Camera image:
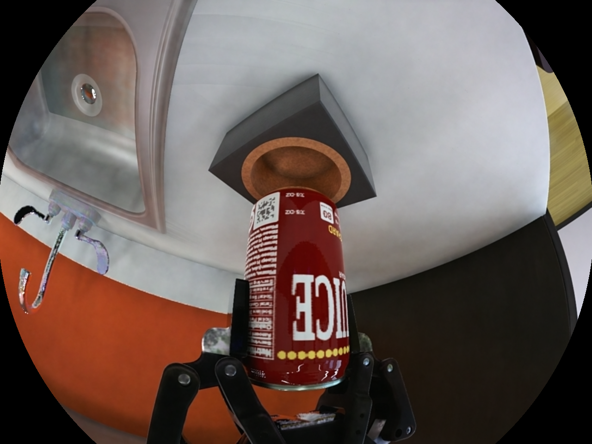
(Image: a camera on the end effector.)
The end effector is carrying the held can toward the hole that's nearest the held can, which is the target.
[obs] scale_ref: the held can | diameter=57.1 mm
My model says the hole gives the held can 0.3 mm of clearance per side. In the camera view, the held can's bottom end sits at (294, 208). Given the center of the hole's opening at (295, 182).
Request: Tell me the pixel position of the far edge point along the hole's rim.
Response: (293, 208)

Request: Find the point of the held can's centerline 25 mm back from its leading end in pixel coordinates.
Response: (294, 242)

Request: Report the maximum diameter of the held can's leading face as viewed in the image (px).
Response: 73

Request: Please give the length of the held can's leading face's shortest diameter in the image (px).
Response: 41

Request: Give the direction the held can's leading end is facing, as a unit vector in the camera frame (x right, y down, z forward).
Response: [0.00, -0.86, 0.50]

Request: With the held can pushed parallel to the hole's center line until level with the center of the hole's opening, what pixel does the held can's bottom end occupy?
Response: (295, 199)

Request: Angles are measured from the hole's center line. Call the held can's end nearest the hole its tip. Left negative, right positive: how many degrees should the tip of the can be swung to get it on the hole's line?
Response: 4°

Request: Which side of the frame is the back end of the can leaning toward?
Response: Right

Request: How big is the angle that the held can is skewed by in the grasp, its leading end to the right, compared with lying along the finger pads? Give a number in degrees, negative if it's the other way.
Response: -2

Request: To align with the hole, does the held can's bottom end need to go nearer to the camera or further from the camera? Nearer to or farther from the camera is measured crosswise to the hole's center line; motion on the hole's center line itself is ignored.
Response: nearer

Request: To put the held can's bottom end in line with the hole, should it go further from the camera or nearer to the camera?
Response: nearer

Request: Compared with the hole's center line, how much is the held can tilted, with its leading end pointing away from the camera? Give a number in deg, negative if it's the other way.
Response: -1
